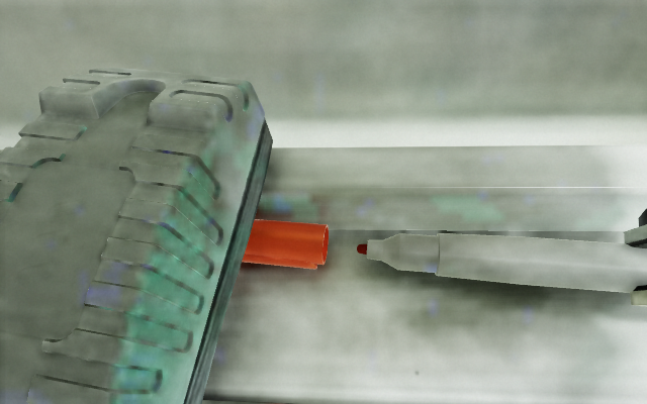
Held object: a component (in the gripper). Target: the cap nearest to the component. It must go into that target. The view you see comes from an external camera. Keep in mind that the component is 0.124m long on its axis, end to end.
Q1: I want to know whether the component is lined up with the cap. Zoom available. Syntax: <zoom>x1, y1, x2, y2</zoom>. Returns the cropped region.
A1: <zoom>290, 170, 430, 310</zoom>
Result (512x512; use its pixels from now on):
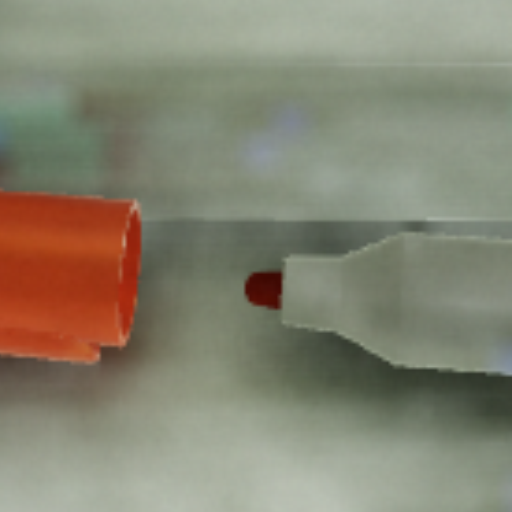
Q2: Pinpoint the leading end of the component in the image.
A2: (244, 287)
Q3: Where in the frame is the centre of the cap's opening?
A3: (129, 273)
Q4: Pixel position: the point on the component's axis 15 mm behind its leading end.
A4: (388, 298)
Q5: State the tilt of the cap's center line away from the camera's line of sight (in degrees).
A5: 82
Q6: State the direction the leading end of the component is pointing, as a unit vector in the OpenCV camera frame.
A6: [-0.99, -0.06, 0.15]
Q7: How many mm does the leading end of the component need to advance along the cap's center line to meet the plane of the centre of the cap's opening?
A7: 12.6 mm
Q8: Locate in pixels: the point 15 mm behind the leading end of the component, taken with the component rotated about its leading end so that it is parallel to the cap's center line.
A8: (388, 301)
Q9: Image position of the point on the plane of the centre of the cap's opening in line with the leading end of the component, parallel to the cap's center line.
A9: (127, 276)
